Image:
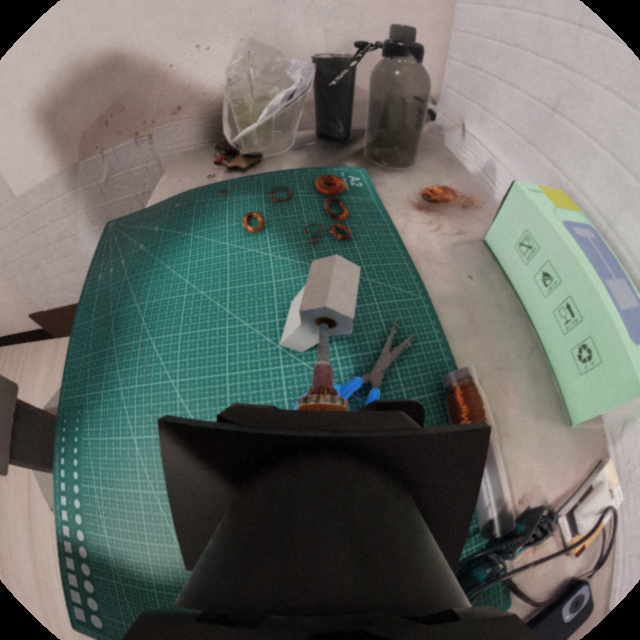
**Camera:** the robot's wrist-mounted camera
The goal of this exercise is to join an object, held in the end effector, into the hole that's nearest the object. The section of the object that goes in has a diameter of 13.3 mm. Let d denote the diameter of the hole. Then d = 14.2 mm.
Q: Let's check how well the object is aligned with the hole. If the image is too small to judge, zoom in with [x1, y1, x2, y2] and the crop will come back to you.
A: [270, 290, 380, 400]
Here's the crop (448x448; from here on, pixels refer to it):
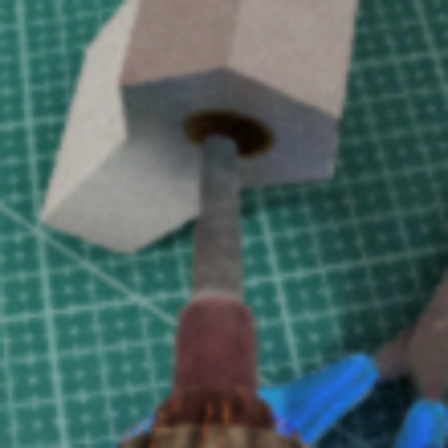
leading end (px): (219, 142)
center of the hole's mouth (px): (228, 134)
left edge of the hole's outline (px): (189, 126)
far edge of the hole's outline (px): (224, 153)
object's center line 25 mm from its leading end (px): (217, 276)
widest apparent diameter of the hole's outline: 79 px
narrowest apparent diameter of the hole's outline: 39 px
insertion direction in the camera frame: [0.18, -0.85, 0.50]
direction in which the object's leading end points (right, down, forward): [0.02, -0.87, 0.50]
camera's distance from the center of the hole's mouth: 20.7 cm
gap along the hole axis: 5 mm
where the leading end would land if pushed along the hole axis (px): (224, 117)
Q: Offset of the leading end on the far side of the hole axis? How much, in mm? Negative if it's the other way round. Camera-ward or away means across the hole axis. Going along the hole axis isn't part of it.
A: -6
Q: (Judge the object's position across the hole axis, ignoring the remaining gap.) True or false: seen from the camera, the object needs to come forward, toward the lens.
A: False
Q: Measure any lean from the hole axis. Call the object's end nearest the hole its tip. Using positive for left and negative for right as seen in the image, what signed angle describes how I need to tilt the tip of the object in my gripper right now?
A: -9°
